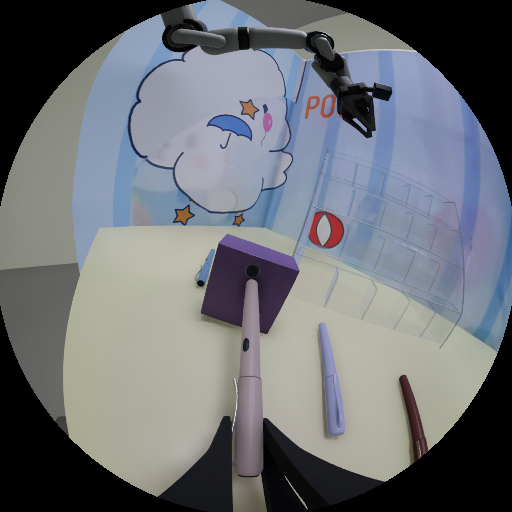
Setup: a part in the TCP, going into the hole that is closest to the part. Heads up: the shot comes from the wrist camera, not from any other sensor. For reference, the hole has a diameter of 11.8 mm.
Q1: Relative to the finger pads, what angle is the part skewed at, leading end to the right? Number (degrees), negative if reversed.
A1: 0
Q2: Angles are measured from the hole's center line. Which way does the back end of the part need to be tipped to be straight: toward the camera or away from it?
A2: The back end needs to be tipped toward the camera.
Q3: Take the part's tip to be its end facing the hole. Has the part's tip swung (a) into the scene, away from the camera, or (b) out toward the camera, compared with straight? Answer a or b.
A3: b
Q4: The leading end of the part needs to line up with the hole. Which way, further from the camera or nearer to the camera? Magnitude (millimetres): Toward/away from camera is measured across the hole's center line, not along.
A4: Nearer, 9.5 mm
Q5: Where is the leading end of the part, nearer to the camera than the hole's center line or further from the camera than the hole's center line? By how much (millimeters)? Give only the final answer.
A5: Further, 9.5 mm
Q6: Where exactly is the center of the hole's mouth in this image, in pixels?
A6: [252, 271]
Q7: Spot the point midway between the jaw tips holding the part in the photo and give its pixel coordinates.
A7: [244, 423]
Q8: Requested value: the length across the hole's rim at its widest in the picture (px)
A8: 14 px
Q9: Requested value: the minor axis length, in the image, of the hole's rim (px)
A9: 12 px
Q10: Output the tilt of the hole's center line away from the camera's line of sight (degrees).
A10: 25°
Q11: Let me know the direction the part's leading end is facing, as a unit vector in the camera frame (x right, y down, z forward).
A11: [0.00, -0.53, 0.85]
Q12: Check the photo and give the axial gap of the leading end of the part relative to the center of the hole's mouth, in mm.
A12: 3.1 mm
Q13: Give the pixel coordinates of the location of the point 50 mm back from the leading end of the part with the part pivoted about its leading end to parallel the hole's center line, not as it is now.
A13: [246, 319]
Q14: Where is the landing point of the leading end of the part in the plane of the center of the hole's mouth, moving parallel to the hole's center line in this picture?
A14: [252, 280]
